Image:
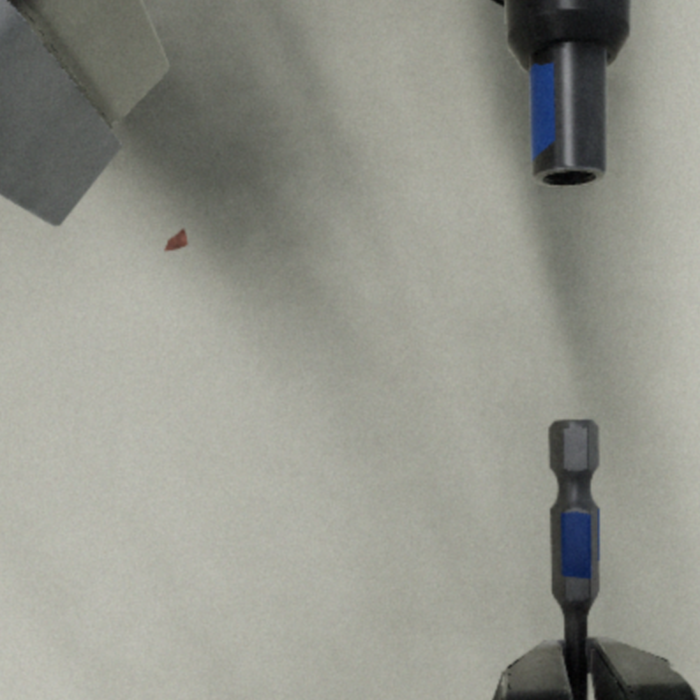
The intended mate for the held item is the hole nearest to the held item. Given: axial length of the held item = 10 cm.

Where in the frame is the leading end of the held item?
(573, 419)
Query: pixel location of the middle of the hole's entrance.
(569, 178)
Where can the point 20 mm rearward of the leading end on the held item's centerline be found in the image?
(575, 556)
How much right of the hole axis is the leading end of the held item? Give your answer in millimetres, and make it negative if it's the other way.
0.3
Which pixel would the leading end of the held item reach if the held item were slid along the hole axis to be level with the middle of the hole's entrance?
(571, 166)
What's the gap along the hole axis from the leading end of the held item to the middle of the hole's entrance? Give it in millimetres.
32.5 mm
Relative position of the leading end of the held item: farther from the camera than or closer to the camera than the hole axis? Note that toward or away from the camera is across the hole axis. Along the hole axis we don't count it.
Closer
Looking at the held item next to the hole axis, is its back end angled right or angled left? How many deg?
0.1° right
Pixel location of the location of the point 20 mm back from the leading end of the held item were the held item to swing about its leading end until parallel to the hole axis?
(574, 555)
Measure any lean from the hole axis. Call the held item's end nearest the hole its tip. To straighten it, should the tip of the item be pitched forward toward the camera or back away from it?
The tip should be pitched forward toward the camera.
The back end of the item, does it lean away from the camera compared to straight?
No
